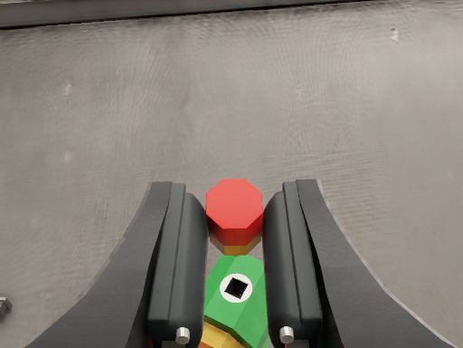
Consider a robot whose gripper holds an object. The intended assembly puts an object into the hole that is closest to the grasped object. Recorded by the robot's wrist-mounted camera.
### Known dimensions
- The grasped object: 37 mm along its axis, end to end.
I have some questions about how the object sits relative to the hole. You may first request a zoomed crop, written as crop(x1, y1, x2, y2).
crop(150, 148, 350, 348)
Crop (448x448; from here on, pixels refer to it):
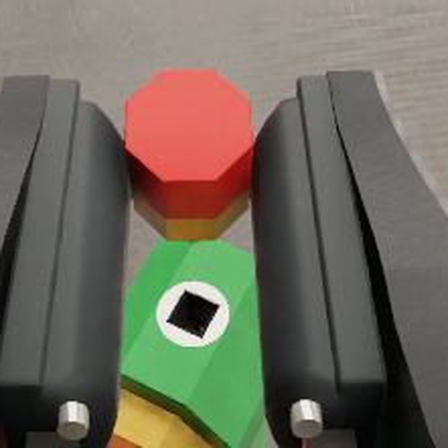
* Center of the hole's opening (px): (193, 313)
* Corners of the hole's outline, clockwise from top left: (185, 291), (217, 305), (200, 336), (167, 320)
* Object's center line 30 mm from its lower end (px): (189, 147)
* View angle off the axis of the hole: 28.9 degrees
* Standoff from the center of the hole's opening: 30.1 mm
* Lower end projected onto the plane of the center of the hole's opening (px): (198, 326)
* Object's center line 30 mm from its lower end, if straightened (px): (186, 108)
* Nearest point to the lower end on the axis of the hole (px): (187, 218)
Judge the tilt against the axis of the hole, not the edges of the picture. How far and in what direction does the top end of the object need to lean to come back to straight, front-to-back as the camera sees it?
11.8° away from the camera
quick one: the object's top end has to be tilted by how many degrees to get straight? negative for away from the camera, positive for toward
-11.8°
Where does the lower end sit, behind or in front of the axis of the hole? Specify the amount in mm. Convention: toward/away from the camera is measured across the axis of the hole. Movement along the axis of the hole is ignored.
In front, 2.6 mm
